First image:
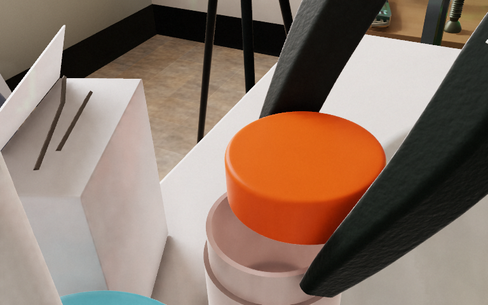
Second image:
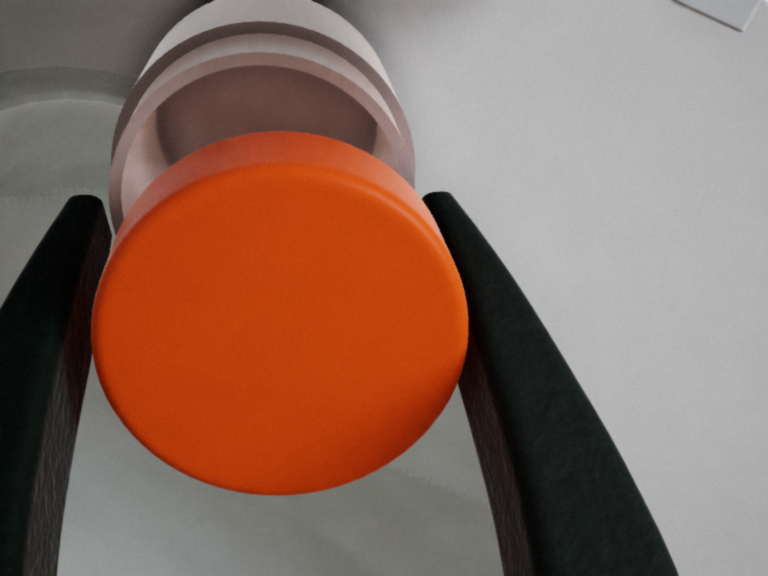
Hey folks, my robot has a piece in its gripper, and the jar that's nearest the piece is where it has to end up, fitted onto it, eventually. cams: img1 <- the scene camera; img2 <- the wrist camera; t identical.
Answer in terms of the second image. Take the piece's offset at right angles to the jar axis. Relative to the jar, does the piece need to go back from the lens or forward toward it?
Forward toward the lens, 11.6 mm.

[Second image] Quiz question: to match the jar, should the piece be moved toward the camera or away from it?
Toward it

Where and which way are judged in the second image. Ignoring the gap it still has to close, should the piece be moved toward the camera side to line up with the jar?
Yes

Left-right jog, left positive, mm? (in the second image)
3.1 mm

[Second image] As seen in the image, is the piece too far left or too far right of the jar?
Too far right

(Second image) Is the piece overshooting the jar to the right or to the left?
right
